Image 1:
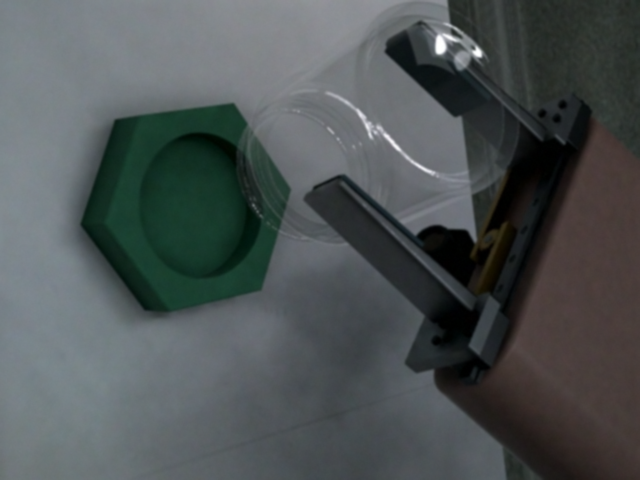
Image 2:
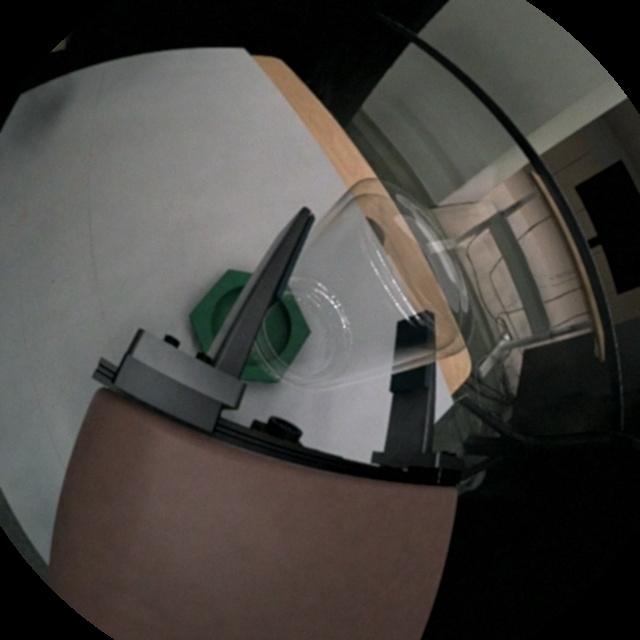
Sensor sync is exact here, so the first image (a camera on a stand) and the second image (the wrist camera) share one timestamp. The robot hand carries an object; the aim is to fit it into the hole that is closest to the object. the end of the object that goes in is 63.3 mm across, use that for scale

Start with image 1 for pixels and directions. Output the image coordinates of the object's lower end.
[297, 174]
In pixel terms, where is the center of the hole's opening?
[202, 205]
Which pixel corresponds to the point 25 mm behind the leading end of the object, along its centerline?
[329, 156]
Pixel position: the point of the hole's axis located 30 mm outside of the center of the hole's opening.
[241, 203]
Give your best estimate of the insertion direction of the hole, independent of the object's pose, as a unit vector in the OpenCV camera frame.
[-0.61, 0.01, 0.79]
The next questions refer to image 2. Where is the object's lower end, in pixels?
[290, 337]
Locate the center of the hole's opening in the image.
[252, 324]
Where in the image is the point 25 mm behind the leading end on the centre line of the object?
[313, 324]
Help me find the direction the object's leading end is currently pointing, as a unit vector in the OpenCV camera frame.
[-0.59, 0.35, 0.73]
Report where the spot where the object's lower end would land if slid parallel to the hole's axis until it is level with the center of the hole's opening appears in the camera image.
[274, 347]
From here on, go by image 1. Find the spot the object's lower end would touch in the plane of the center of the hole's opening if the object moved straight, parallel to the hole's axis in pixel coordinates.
[243, 178]
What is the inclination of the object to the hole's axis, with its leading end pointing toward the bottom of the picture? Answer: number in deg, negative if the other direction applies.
14
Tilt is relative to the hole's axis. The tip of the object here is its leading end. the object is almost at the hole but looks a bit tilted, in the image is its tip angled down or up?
its tip is angled down.
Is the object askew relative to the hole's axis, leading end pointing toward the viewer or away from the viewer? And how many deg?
2° away
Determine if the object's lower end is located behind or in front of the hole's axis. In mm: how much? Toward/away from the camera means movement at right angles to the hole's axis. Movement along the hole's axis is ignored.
22.9 mm behind
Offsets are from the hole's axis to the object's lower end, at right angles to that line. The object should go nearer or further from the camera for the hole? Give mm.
Nearer, 22.9 mm.
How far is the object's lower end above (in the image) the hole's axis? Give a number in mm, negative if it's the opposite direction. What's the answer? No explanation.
10.9
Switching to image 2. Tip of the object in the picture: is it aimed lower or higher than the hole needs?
lower
